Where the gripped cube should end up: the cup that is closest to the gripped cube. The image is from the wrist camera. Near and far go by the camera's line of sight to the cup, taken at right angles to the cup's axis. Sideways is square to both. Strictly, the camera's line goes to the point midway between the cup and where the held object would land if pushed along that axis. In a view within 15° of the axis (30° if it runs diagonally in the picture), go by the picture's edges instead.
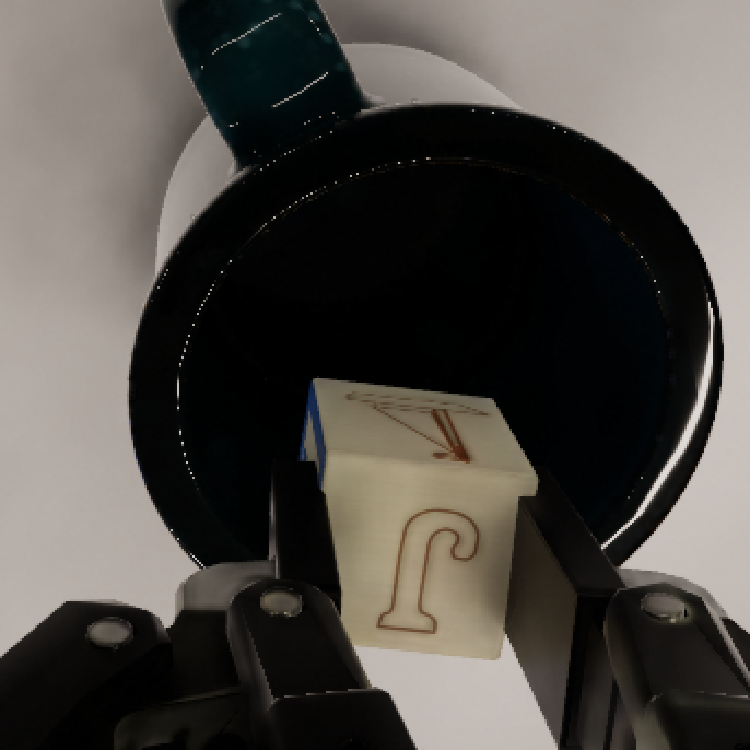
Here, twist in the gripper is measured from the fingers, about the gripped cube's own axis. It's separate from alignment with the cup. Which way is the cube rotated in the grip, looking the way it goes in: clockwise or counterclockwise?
clockwise

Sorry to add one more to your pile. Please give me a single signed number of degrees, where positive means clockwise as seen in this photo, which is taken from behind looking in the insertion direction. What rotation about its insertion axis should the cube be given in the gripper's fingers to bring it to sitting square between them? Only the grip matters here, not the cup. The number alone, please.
-5

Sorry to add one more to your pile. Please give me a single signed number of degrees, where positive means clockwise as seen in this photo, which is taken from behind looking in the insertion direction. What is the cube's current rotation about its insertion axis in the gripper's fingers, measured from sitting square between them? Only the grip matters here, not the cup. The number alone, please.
5

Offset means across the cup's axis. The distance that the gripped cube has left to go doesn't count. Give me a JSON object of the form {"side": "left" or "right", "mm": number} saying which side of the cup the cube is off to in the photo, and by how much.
{"side": "left", "mm": 10.4}

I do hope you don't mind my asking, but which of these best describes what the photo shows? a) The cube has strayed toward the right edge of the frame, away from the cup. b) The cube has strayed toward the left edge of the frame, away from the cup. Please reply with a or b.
b

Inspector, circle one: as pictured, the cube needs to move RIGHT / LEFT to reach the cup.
Right

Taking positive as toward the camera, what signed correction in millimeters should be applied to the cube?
+1.6 mm

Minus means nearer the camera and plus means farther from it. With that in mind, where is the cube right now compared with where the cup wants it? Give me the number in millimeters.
+1.6 mm

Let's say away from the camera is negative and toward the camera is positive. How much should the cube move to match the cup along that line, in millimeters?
+1.6 mm

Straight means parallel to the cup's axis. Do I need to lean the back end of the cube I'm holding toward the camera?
No.

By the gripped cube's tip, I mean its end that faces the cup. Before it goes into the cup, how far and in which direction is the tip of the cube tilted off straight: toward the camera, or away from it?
5° away from the camera
